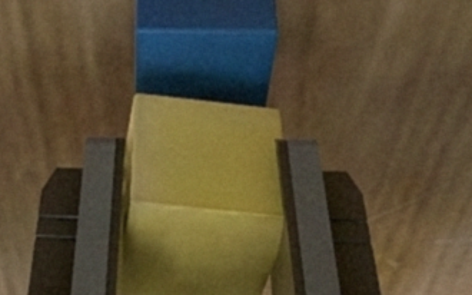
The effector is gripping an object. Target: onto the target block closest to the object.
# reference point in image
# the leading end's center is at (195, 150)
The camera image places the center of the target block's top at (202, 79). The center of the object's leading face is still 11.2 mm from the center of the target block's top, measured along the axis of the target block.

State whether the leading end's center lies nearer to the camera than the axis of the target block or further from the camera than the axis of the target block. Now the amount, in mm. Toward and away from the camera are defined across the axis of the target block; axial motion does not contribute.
further, 6.8 mm
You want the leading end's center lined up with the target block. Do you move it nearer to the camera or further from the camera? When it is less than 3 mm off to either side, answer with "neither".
nearer
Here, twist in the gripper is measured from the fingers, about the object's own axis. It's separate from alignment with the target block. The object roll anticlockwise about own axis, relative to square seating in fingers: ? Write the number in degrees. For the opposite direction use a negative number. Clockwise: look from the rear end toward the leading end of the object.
-8
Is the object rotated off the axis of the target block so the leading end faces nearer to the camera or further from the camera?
further
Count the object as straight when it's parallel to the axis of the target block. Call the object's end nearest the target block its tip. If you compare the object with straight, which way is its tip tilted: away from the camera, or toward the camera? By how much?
Away from the camera, 6 degrees
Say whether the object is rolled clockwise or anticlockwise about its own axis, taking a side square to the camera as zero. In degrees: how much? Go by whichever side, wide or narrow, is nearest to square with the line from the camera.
clockwise, 11 deg
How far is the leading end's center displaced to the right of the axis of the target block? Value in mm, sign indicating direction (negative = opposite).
-1.8
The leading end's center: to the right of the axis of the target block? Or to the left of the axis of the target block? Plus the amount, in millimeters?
left, 1.8 mm
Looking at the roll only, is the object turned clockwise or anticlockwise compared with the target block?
clockwise
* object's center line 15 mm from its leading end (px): (196, 212)
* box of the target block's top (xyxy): [133, 29, 280, 124]
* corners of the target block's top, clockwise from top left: (134, 29), (280, 31), (264, 124), (133, 122)
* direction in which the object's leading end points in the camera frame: [0.03, -0.75, 0.66]
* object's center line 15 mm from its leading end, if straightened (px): (196, 217)
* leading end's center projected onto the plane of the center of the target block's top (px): (194, 104)
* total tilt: 6 deg
